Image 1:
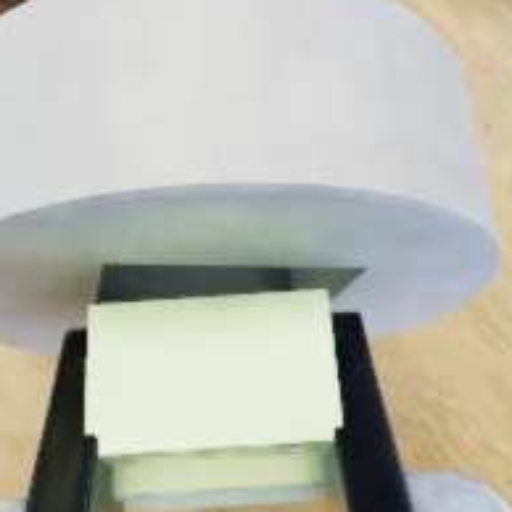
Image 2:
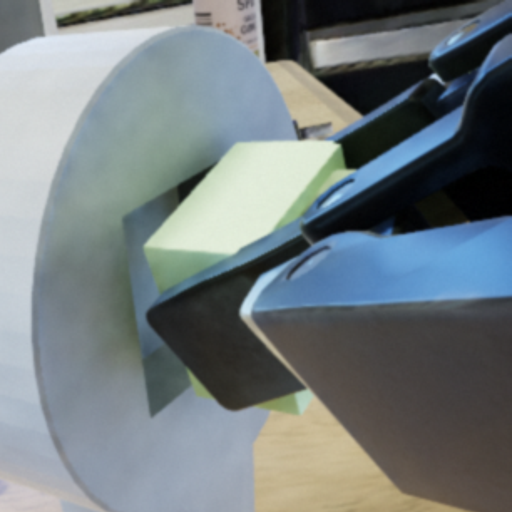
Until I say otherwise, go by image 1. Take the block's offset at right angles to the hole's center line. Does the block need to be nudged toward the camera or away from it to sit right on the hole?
Away from it
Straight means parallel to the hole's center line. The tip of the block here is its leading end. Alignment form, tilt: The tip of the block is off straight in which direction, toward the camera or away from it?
The tip is off straight by 2° away from the camera.
